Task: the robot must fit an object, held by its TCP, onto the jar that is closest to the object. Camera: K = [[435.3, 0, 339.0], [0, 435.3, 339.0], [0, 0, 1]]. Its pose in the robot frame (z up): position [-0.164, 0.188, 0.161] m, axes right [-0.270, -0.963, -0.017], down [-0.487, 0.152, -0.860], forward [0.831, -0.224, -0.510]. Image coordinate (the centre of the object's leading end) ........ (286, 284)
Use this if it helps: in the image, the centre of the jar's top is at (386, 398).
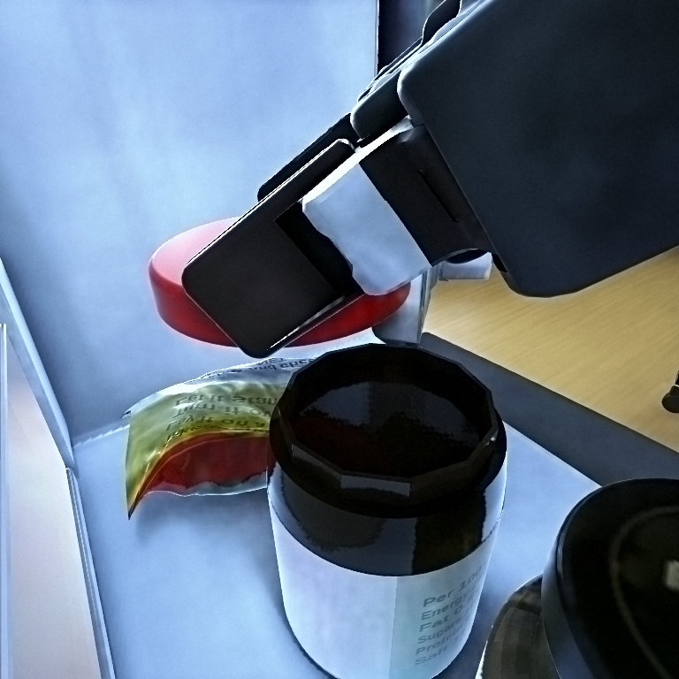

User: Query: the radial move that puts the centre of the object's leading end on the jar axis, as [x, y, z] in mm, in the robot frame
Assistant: [-19.2, -21.5, 0.0]
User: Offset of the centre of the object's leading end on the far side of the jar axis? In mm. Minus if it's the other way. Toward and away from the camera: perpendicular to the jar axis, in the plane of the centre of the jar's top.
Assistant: 13.1
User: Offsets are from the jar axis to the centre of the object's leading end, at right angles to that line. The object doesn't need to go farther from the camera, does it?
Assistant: No, it doesn't.
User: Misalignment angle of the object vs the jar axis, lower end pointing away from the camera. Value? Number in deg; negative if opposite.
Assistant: 1
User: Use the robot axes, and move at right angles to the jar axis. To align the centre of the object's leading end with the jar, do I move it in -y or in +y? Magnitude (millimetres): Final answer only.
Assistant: -y, 21.5 mm
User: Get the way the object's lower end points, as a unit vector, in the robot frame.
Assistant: [0.01, -0.02, -1.00]
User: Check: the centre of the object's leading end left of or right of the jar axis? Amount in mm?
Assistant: Left, 25.7 mm
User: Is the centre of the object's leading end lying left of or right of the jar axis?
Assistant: Left
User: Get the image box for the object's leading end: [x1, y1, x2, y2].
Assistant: [157, 243, 409, 350]
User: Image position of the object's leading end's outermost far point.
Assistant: (295, 243)
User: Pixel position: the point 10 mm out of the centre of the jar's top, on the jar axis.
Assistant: (387, 367)
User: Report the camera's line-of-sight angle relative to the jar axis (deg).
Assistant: 52°
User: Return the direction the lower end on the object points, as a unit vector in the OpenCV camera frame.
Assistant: [0.03, 0.85, 0.52]
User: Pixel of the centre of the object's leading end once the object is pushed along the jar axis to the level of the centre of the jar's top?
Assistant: (294, 372)
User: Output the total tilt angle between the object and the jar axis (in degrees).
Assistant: 1°
